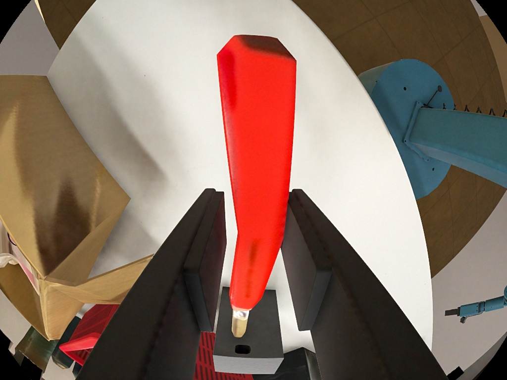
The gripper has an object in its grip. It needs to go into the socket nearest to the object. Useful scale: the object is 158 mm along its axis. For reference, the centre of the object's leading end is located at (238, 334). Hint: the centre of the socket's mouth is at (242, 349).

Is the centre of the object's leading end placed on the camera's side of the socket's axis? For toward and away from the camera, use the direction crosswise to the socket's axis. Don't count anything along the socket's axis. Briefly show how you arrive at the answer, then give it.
Leading end at (238, 334), socket at (242, 349)
Gap along the axis ≈ 16.8 mm
Pushed straight in, it lands at (237, 344)
Its miss has a component of 4.1 px away from the camera
Scale that way ≈ 1.1 px/mm
Offset = 4.1 / 1.1 = 3.7 mm
Answer: no
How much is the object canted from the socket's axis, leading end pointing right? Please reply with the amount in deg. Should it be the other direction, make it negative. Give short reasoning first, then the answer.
Leading end at (238, 334)
50 mm back along its center line: (240, 297)
If it were straight, that would be at (242, 291)
The difference has a component of 0.8 px left
At about 1.93 px/mm, that's 0.8 / 1.93 = 0.4 mm
Its back end leans asin(0.4 / 50) = 0° that way
Answer: 0
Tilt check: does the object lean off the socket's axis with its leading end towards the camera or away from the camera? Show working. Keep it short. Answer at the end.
If it were straight, the object would be seen about 29° from end-on
It's seen about 24° from end-on
Its back end leans 29 - 24 = 5° towards the camera, so its leading end points away from the camera
Answer: away
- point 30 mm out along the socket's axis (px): (245, 331)
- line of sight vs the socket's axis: 25°
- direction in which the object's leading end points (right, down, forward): [-0.08, 0.90, 0.42]
